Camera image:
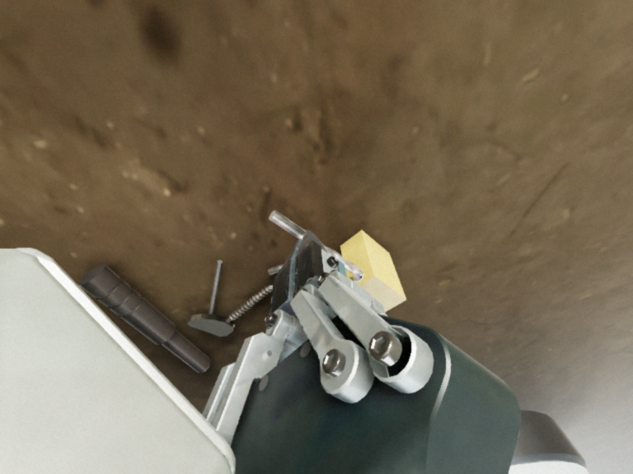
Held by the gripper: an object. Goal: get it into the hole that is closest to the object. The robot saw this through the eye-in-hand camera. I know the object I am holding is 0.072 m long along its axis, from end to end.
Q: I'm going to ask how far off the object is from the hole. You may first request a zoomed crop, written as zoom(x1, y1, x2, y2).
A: zoom(320, 210, 420, 310)
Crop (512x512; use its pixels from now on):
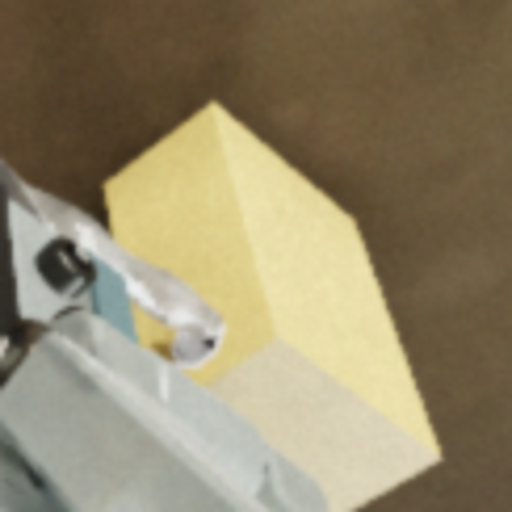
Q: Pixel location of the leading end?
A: [205, 325]
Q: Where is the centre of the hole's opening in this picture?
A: [197, 339]
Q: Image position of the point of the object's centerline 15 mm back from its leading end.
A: [125, 271]
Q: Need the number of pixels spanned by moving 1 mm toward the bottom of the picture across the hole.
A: 7.7
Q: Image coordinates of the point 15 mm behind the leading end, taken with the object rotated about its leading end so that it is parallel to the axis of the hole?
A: [128, 268]
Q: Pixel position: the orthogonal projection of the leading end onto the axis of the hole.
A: [187, 332]
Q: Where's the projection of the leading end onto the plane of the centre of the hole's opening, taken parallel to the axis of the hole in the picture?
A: [215, 331]
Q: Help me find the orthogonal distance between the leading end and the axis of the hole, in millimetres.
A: 3.0
